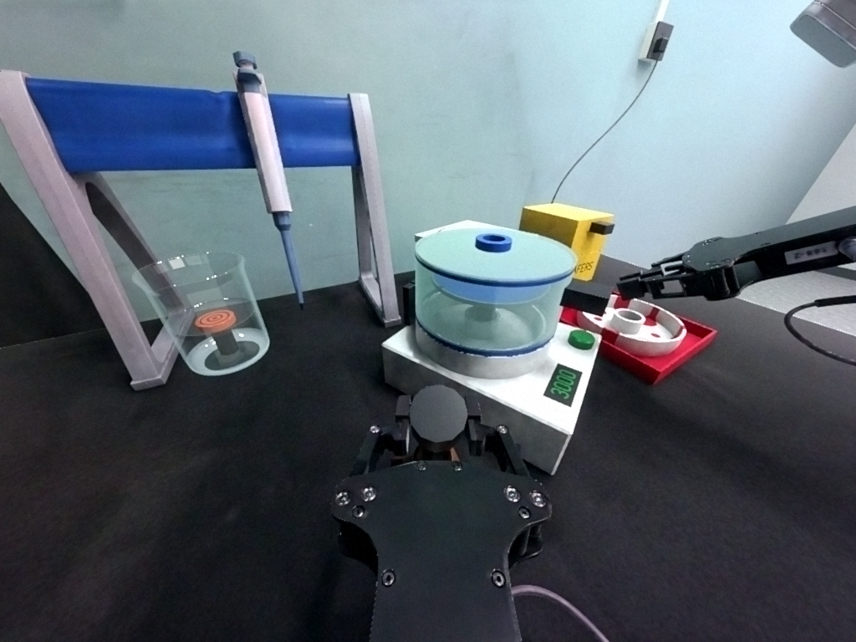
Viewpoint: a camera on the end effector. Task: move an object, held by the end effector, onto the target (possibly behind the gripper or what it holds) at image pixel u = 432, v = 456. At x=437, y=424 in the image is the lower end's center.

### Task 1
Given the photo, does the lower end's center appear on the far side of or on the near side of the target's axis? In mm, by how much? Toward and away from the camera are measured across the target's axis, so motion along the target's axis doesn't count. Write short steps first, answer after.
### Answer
Lower end at x=437, y=424, target at x=432, y=456
Gap along the axis ≈ 11.6 mm
Pushed straight on, it lands at x=436, y=435
Its miss has a component of 21.1 px to the far side
Scale that way ≈ 1.39 px/mm
Offset = 21.1 / 1.39 = 15.2 mm
Answer: far side, 15.2 mm
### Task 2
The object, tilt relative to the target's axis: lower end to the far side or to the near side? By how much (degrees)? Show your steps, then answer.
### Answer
If it were straight, the object would be seen about 38° from end-on
It's seen about 18° from end-on
Its top leans 38 - 18 = 20° to the near side, so its lower end points to the far side
Answer: far side, 20°
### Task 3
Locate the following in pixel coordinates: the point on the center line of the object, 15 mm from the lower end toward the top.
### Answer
x=437, y=415
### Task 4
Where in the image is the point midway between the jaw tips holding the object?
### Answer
x=437, y=410
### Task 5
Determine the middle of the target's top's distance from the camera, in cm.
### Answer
19.7 cm
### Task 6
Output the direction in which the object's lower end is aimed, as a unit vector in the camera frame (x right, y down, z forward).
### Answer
[0.00, 0.61, 0.79]
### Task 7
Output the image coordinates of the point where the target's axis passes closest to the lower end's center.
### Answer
x=433, y=444
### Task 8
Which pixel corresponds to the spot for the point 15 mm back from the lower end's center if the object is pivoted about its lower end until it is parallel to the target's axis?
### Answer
x=438, y=408
